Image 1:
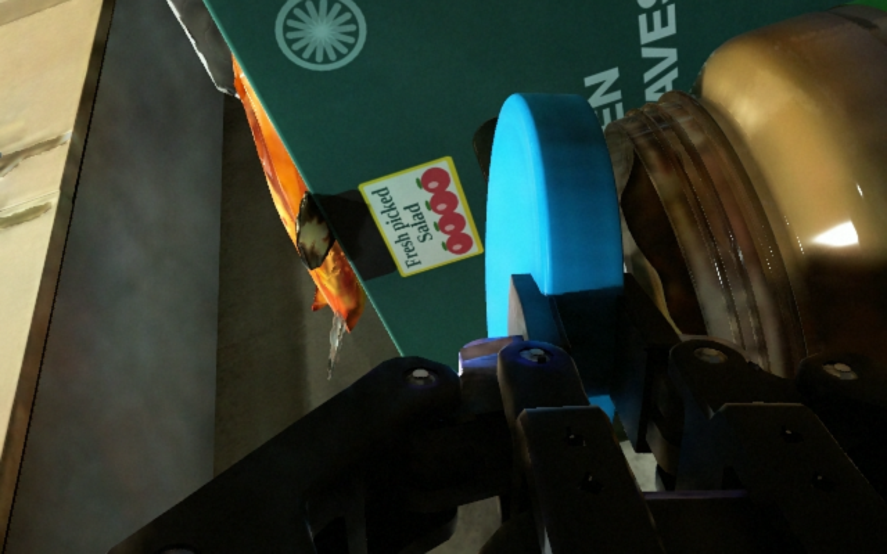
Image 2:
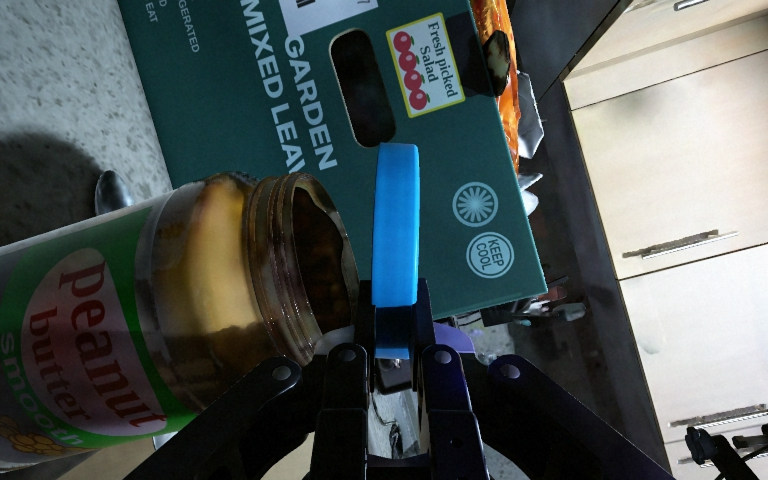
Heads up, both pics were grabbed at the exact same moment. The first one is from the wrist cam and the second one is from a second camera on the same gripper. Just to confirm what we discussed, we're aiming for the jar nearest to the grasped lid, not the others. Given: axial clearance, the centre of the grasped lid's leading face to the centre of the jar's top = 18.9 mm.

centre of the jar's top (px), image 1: (656, 290)
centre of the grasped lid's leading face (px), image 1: (570, 283)
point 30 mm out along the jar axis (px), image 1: (537, 325)
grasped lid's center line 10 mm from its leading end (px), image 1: (531, 284)
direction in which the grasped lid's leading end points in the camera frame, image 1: [1.00, -0.02, 0.07]
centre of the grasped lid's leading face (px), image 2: (377, 249)
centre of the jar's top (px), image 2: (333, 265)
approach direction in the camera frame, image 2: [-0.95, 0.26, 0.15]
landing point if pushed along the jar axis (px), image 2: (338, 260)
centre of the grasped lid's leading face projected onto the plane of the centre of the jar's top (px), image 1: (642, 261)

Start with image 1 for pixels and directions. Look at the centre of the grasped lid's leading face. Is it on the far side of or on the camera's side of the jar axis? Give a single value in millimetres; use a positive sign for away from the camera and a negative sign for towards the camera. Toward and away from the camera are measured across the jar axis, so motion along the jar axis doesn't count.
7.6

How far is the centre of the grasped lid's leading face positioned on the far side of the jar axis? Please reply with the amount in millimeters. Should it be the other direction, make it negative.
7.6

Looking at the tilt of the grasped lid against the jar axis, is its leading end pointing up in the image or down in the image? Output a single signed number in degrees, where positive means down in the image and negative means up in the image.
15

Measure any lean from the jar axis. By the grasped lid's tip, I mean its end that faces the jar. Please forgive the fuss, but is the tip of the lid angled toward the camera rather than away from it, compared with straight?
No

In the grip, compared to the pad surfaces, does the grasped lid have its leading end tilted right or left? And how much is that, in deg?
88° right

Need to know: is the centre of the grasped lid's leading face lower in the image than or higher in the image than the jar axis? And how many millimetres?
7.6 mm higher
